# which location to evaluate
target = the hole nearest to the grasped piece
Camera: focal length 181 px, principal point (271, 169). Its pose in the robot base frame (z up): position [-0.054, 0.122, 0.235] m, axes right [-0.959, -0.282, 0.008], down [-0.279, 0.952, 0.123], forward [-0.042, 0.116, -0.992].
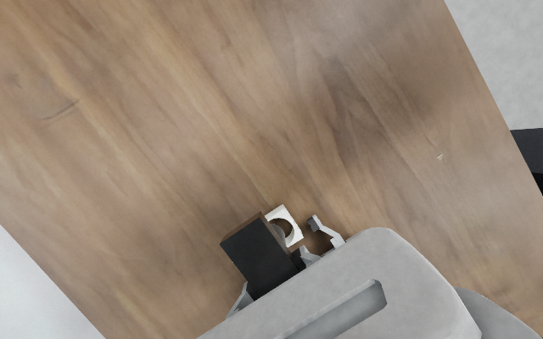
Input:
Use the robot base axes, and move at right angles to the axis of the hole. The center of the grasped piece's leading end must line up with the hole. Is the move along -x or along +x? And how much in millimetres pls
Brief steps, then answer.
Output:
Move right ≈ 10.1 mm, along [-0.94, -0.33, 0.00]
Move to the far side ≈ -3.1 mm, along [-0.33, 0.94, 0.00]
x: 10.1 × -0.94 + -3.1 × -0.33 = -8.5 mm
Answer: -x, 8.5 mm

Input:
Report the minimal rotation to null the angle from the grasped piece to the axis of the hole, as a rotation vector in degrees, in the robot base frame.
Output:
[0, -1, 0]

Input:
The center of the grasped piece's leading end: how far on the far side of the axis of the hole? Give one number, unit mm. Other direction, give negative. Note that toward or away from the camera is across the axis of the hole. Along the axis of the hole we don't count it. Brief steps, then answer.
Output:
Leading end at (271, 237), hole at (278, 233)
Gap along the axis ≈ 3.3 mm
Pushed straight in, it lands at (271, 235)
Its miss has a component of 2.3 px to the far side
Scale that way ≈ 0.73 px/mm
Offset = 2.3 / 0.73 = 3.2 mm
Answer: 3.2

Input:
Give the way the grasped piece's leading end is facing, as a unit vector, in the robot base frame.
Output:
[-0.02, 0.01, -1.00]

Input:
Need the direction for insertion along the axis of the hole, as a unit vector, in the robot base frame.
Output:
[0.00, 0.00, -1.00]

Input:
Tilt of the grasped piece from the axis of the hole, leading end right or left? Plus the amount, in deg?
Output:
Right, 1°
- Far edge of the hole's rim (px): (279, 247)
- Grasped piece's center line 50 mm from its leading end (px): (270, 260)
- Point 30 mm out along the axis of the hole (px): (279, 245)
